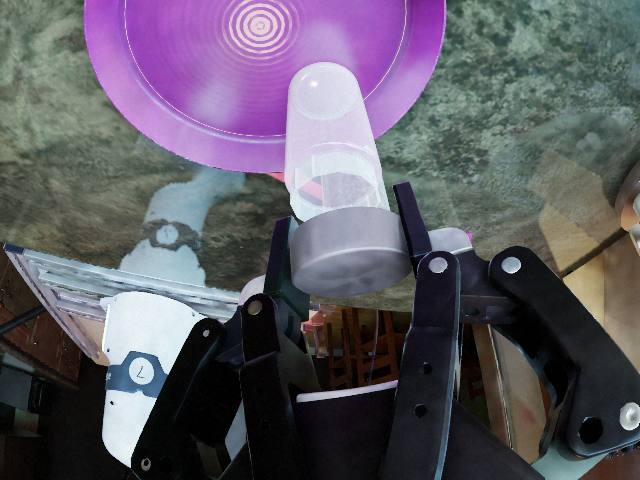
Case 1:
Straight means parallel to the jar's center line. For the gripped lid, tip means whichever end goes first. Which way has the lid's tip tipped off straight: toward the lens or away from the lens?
Toward the lens, by 6°.
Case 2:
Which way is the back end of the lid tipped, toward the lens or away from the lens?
Away from the lens
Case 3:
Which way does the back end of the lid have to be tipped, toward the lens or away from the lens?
Toward the lens
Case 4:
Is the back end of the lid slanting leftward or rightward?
It slants rightward.
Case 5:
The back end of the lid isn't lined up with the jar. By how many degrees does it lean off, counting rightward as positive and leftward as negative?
+2°
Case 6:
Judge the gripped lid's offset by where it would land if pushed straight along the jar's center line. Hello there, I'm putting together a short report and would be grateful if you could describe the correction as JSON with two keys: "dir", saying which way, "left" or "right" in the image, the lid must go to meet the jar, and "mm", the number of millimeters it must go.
{"dir": "left", "mm": 3.1}
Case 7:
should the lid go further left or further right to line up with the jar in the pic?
further left
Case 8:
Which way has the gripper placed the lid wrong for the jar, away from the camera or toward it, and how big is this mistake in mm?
Toward the camera, 2.3 mm.
